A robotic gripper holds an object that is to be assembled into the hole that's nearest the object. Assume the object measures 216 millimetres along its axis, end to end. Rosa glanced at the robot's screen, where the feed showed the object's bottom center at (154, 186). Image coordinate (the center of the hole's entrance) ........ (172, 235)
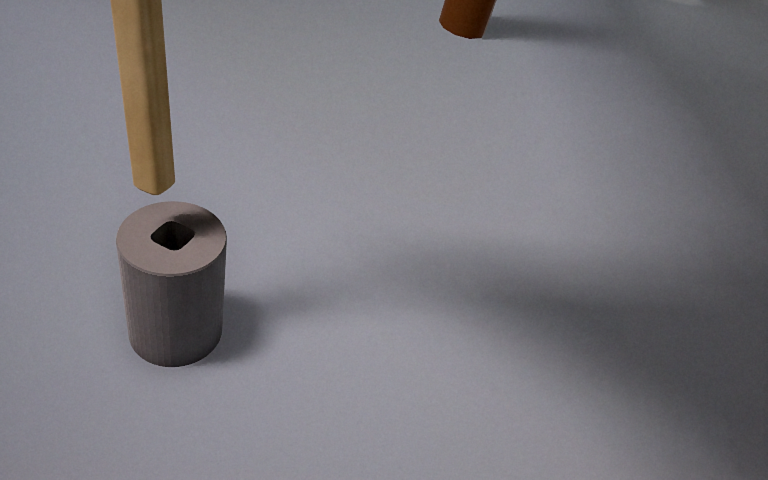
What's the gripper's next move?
Swing the object's top 5 deg toward the camera, pivoting on its bottom. Move the object 3.2 mm right and 2.8 mm toward the camera. Then slide it straight in.
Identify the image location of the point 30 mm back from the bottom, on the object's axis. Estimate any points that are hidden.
(141, 49)
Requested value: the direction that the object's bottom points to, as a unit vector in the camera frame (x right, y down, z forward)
[-0.16, 0.76, 0.63]
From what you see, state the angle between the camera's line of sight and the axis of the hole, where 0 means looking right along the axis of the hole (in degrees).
45 deg
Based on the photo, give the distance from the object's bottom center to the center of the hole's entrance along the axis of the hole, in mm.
12.3 mm
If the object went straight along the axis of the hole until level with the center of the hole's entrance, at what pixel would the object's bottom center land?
(157, 227)
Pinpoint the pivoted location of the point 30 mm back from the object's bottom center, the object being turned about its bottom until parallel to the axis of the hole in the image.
(146, 57)
